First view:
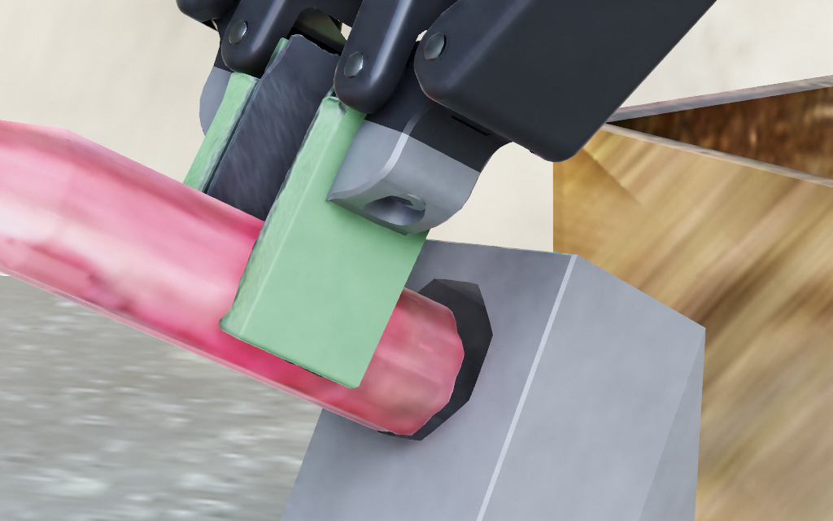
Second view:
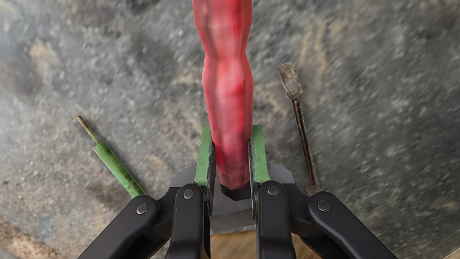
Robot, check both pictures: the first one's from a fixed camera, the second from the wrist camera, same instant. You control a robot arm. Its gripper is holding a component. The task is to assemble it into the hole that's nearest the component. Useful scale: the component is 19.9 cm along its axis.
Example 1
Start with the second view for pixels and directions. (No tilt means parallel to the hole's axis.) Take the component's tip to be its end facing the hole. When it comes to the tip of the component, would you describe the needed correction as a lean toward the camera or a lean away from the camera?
Away
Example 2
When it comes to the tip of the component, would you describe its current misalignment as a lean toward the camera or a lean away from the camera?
Toward
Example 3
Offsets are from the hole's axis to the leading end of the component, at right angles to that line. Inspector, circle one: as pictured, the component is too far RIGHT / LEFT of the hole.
Left
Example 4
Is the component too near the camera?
No
